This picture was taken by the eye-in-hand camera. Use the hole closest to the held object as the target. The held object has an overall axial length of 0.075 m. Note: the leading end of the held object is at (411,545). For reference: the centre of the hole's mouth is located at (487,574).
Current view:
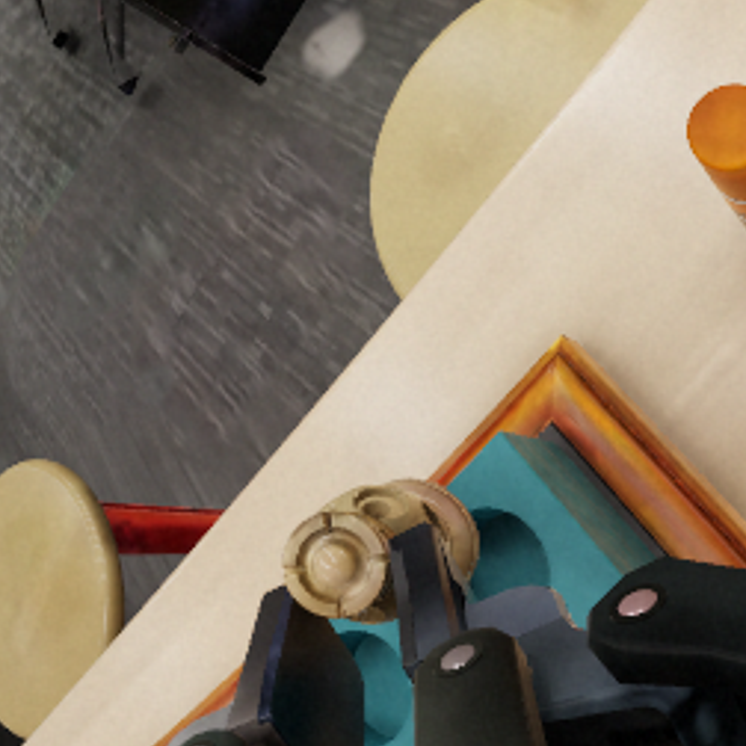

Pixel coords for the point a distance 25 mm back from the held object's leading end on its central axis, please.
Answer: (392,548)

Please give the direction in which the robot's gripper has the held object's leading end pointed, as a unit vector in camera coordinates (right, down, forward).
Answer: [0.21, 0.28, 0.94]

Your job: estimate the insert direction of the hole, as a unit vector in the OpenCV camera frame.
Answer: [0.59, 0.26, 0.76]

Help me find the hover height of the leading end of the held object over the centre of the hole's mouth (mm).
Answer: 22

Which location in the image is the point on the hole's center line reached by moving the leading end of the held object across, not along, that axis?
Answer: (440,577)

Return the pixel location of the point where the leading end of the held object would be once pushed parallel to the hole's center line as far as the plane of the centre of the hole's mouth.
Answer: (460,545)

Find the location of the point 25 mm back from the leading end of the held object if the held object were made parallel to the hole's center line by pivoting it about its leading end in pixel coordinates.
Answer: (344,544)

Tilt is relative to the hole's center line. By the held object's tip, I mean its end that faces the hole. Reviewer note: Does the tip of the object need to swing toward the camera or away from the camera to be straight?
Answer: The tip needs to swing 24° toward the camera.

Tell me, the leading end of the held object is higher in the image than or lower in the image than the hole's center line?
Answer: higher

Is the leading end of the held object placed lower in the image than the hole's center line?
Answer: no

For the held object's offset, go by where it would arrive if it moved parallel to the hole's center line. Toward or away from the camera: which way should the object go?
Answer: Toward the camera

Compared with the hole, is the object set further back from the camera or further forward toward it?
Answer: Further back
